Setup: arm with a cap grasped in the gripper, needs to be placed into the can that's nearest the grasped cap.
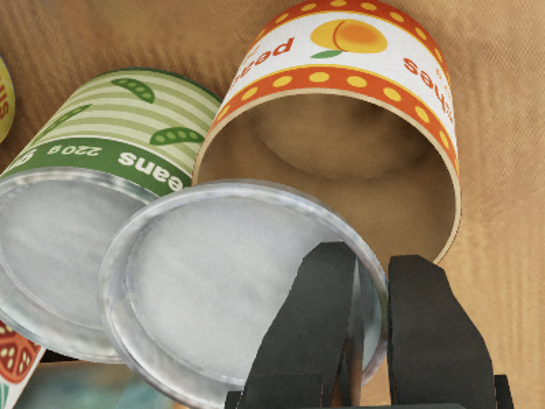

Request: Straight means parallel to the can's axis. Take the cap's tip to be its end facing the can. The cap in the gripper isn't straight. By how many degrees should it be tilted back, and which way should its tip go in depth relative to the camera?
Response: 6.4°, tip toward the camera

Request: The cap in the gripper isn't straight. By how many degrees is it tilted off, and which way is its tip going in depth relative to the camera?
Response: 6.4°, tip away from the camera

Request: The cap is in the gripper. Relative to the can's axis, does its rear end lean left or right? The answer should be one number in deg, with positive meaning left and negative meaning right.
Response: -0.3

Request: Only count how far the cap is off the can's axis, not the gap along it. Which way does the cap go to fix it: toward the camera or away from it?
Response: Toward the camera, 16.9 mm.

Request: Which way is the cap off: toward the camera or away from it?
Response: Away from the camera, 16.9 mm.
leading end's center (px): x=251, y=288
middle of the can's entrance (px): x=325, y=204
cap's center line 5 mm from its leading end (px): x=247, y=302
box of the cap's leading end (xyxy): [124, 177, 379, 382]
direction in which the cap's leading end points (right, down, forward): [0.06, -0.40, 0.92]
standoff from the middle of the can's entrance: 14.9 mm
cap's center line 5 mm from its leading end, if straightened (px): x=246, y=304
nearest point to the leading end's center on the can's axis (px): x=317, y=248
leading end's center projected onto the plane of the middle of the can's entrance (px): x=263, y=243
